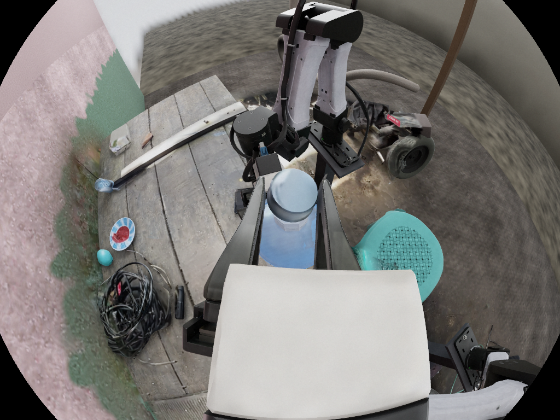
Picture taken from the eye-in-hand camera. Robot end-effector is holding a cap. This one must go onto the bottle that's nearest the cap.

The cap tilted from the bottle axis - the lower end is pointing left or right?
left

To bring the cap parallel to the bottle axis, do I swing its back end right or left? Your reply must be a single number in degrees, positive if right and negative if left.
-11.7

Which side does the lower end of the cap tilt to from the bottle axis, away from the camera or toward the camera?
away

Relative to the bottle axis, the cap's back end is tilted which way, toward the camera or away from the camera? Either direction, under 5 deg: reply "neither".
toward

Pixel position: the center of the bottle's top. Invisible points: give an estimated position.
[290, 207]

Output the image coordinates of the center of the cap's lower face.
[290, 199]

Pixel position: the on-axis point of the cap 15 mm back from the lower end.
[295, 192]

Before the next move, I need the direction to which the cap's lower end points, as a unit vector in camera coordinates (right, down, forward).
[-0.14, 0.26, 0.96]

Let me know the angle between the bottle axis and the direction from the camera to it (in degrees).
25.1

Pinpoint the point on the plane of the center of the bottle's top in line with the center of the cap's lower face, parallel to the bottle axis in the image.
[291, 207]

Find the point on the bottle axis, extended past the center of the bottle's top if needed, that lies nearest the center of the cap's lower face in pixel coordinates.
[290, 199]

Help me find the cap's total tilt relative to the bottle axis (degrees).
15.3
